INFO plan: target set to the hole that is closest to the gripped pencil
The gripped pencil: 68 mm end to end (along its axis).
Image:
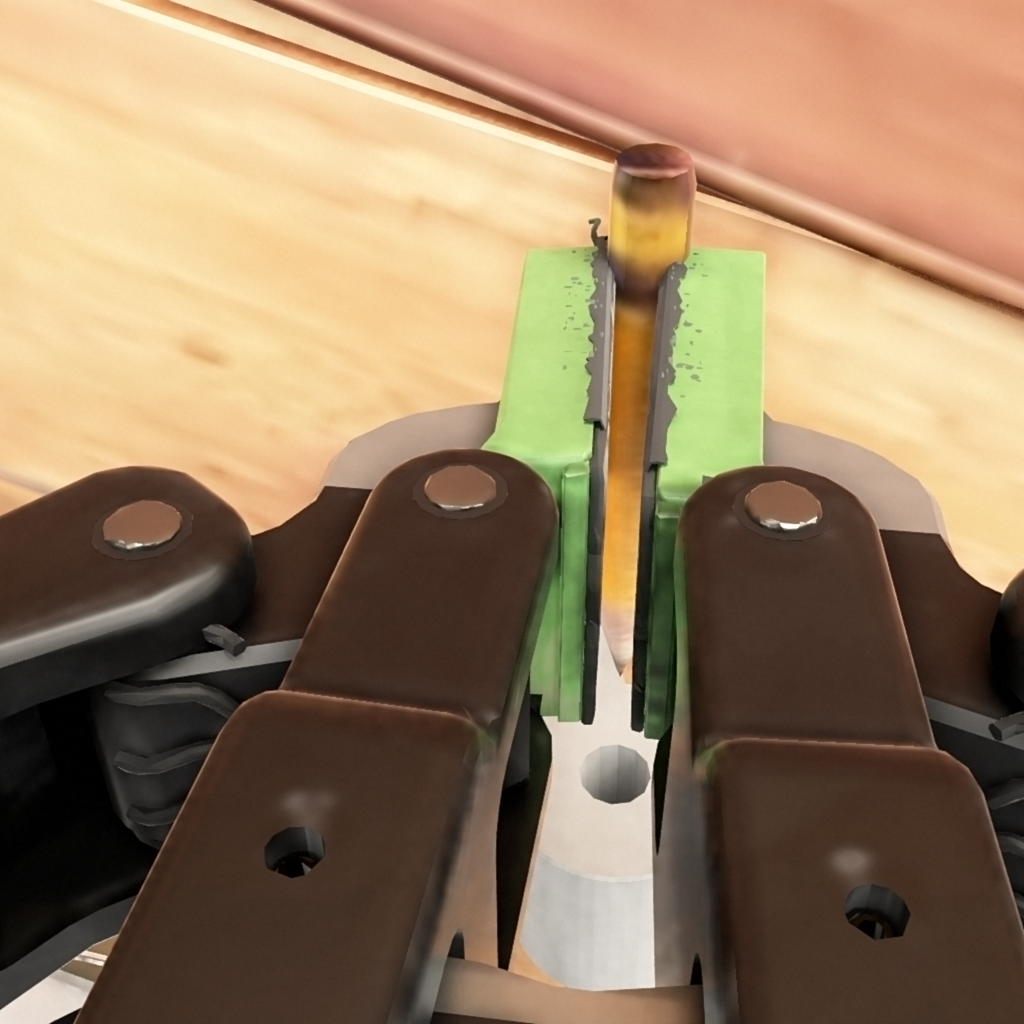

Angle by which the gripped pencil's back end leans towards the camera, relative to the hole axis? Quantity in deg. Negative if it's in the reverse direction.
-1
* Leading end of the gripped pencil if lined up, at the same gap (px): (616, 727)
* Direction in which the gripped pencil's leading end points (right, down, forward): [0.02, 0.73, 0.69]

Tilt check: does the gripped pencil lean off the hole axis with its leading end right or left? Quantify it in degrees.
Left, 1°
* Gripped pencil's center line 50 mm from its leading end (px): (641, 337)
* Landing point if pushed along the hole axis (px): (618, 724)
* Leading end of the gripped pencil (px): (620, 676)

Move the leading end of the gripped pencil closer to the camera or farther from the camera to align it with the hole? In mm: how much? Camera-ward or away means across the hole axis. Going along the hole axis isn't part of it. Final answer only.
Closer, 7.4 mm

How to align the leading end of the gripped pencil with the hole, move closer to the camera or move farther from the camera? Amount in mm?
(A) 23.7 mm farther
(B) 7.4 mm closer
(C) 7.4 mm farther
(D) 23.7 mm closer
B
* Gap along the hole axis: 9.6 mm
